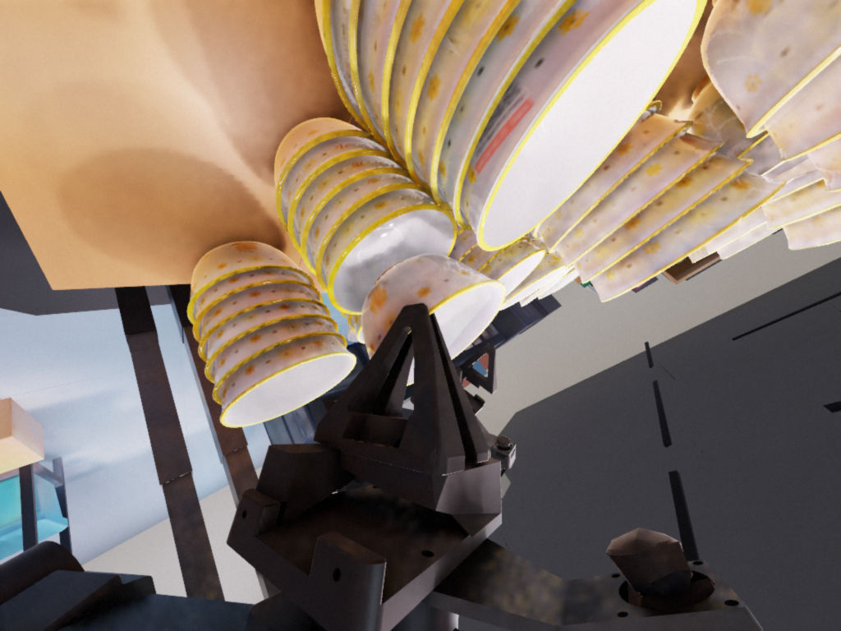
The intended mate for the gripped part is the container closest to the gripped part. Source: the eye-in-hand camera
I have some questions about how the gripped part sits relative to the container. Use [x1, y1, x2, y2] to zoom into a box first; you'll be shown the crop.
[300, 170, 520, 390]
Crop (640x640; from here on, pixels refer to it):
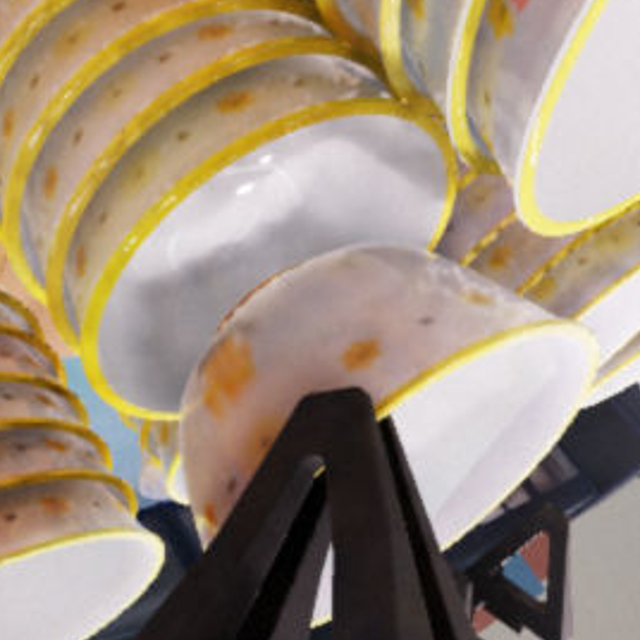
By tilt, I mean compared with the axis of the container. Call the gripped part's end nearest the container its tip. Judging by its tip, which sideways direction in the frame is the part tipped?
Left
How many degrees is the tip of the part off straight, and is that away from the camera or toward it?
8°, away from the camera
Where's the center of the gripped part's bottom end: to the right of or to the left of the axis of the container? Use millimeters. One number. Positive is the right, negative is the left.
-7.5
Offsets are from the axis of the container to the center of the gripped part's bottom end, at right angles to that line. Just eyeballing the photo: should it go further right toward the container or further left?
It should go further right.
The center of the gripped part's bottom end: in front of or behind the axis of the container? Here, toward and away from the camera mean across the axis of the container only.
behind
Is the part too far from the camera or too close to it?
Too far from the camera, by 15.2 mm.
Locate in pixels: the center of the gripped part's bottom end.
[292, 337]
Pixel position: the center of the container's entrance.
[287, 287]
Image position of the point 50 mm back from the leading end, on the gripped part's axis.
[388, 457]
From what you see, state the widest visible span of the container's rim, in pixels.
406 px
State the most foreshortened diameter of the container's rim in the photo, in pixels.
209 px
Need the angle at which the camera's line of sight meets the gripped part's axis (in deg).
56°
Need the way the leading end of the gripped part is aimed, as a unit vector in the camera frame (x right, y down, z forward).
[-0.56, -0.71, 0.43]
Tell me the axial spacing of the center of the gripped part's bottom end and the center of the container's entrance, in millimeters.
6.4 mm
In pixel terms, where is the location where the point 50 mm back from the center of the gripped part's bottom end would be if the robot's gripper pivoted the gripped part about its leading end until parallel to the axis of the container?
[383, 469]
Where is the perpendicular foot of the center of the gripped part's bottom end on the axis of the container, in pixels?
[299, 303]
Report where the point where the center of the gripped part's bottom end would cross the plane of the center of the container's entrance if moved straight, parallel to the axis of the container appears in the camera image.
[281, 321]
